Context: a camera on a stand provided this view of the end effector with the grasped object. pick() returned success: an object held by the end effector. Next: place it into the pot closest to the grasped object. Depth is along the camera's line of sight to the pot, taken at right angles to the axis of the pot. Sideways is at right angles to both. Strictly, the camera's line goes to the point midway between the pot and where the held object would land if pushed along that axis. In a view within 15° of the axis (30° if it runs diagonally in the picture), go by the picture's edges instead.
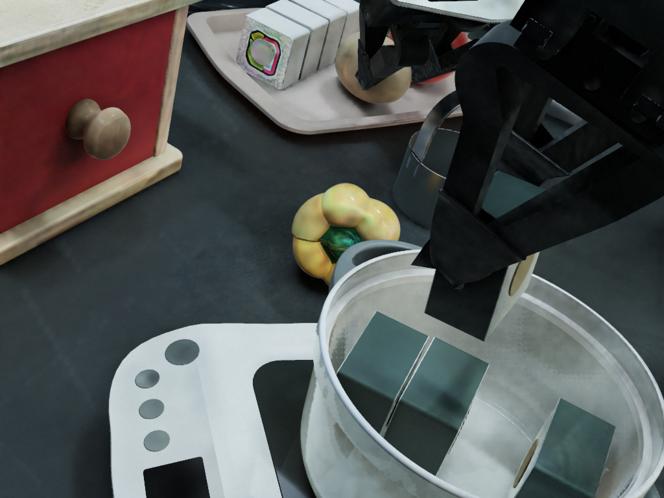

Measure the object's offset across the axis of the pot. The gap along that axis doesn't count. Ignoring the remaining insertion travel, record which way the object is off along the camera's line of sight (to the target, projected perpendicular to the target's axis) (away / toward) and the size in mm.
Away, 1.9 mm
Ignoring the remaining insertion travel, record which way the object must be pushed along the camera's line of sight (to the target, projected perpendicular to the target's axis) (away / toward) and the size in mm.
Toward, 1.9 mm
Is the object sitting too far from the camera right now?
Yes
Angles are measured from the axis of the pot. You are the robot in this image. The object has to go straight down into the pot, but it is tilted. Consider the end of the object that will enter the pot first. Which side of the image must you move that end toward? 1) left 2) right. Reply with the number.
1
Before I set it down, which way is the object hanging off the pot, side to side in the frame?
Left
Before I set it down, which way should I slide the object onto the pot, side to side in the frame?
Right
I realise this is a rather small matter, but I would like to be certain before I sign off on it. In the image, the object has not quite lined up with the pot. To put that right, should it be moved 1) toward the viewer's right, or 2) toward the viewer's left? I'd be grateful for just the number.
1
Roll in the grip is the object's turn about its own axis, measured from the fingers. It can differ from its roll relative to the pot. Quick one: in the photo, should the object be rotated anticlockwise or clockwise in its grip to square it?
It should be rotated anticlockwise in its grip.
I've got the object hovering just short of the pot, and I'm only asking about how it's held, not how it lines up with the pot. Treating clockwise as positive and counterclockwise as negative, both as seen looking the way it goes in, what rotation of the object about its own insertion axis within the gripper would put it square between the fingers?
-4°
